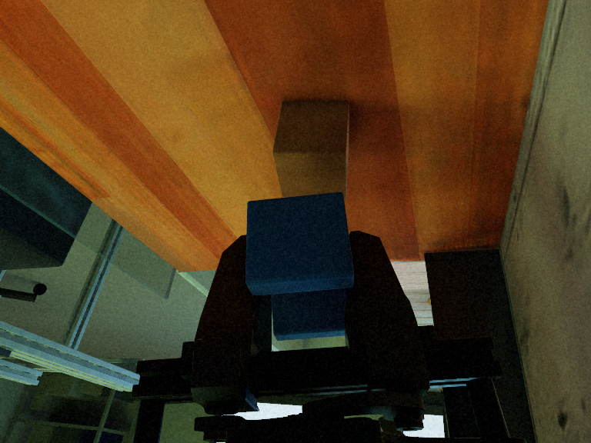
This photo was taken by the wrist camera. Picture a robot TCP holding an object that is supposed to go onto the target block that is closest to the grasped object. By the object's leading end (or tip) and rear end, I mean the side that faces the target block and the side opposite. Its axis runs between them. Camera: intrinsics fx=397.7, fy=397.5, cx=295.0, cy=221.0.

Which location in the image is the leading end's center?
[303, 241]
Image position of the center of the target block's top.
[311, 177]
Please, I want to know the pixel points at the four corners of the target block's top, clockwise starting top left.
[271, 151], [347, 152], [347, 199], [281, 197]
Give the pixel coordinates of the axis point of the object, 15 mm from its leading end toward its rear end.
[305, 278]
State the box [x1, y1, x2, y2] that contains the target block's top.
[271, 151, 347, 199]
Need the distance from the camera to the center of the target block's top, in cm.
16.6 cm
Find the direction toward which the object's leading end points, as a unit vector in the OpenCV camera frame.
[-0.05, -0.85, 0.53]
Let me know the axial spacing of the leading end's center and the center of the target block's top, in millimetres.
31 mm
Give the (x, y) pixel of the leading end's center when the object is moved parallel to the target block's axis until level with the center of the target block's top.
[310, 175]
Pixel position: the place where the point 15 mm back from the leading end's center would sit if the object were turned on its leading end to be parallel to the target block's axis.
[299, 278]
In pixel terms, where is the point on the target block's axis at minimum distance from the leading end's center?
[303, 242]
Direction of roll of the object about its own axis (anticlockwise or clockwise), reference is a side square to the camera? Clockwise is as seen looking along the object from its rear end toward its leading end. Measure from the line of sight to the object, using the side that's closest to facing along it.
Anticlockwise
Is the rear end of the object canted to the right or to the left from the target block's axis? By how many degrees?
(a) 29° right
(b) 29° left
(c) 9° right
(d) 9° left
c
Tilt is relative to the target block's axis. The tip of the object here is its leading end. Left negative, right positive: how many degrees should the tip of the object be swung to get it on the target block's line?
9°
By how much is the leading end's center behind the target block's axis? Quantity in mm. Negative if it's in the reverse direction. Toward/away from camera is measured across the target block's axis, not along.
-1
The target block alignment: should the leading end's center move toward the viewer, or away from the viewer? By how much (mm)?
Away, 1 mm
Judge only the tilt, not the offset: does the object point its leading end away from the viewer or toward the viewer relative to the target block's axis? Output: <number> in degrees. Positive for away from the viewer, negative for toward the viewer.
-1
